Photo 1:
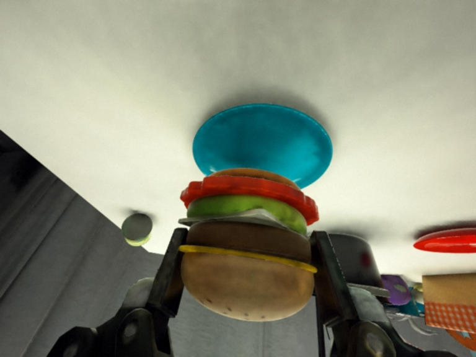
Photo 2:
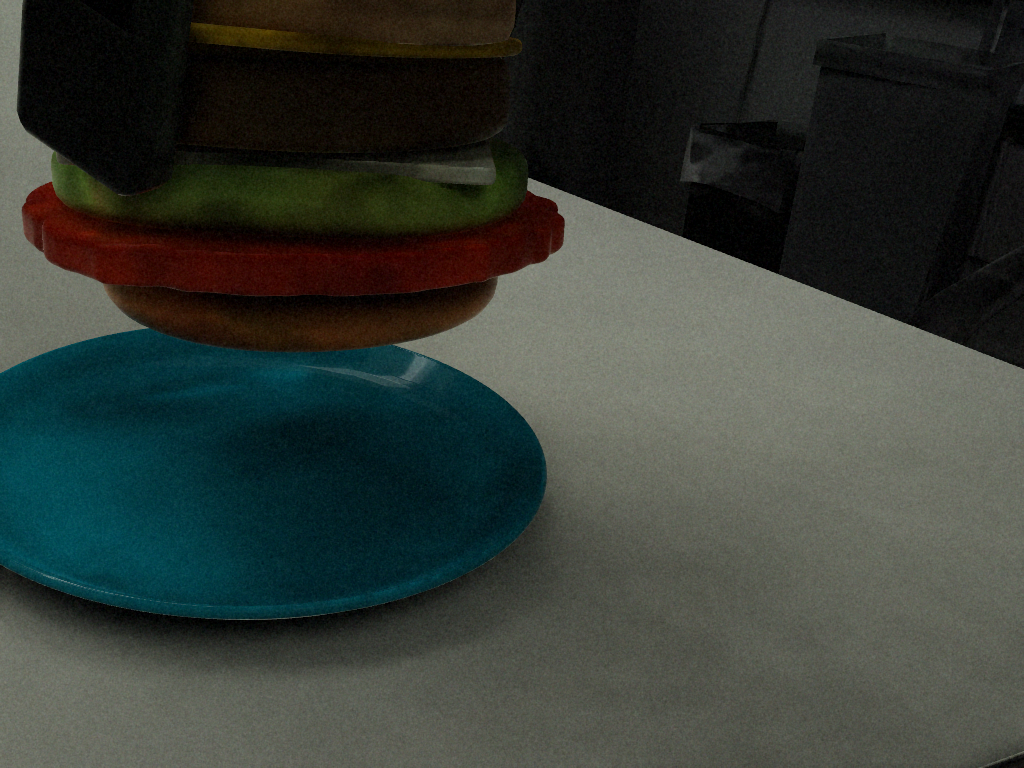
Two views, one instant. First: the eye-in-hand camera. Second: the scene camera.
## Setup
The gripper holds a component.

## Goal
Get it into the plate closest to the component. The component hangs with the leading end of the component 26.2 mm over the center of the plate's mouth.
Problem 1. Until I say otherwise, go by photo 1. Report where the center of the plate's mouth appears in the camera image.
(259, 164)
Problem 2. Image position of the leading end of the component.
(250, 190)
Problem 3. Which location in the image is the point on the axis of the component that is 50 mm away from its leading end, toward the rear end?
(241, 277)
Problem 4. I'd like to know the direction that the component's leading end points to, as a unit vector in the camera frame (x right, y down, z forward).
[0.12, -0.88, 0.46]
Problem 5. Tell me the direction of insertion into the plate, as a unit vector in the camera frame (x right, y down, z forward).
[0.12, -0.83, 0.55]
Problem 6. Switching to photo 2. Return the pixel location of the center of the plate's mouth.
(256, 436)
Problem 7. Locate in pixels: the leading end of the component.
(304, 296)
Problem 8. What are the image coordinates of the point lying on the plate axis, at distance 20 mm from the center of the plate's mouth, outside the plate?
(262, 329)
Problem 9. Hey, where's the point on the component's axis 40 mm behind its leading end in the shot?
(301, 41)
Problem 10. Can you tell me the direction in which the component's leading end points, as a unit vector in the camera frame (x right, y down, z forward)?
[-0.06, 0.93, 0.35]
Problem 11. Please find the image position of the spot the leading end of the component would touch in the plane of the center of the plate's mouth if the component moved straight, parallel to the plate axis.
(295, 436)
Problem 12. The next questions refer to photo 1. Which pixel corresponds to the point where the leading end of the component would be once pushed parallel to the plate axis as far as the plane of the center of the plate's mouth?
(253, 160)
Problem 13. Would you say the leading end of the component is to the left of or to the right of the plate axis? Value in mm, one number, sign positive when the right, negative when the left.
-4.8
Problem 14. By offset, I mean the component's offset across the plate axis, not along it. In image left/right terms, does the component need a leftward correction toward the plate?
No
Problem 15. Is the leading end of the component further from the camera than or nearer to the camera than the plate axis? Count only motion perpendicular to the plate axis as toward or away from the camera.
Nearer
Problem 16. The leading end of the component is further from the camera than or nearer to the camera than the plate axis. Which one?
Nearer
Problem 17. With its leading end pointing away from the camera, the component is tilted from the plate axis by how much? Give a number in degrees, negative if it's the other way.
-5.6
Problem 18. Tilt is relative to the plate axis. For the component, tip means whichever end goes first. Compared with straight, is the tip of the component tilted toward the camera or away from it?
The tip is tilted 5.6° toward the camera.
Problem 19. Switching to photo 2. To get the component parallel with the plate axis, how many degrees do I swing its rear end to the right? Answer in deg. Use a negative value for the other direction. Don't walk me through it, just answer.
4.0
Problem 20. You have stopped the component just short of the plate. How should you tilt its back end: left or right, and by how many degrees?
Right, 4.0°
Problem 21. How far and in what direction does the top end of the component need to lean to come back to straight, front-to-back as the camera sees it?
3.9° toward the camera
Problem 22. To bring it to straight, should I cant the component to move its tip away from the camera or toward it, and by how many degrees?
Tip away from the camera, 3.9°
